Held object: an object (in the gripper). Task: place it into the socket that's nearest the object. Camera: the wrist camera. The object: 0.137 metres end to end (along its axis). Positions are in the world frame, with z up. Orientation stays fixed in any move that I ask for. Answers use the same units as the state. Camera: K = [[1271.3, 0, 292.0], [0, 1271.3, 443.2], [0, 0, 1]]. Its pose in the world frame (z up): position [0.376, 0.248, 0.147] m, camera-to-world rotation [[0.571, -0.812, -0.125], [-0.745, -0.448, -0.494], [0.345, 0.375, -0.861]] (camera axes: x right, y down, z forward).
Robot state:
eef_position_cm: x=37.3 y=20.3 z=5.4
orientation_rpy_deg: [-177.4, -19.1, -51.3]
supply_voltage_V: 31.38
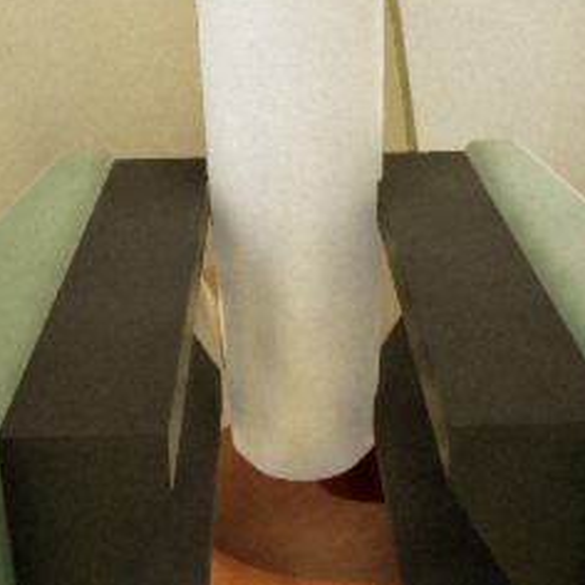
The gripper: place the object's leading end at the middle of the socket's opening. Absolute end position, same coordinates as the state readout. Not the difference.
x=37.8 y=19.6 z=5.7
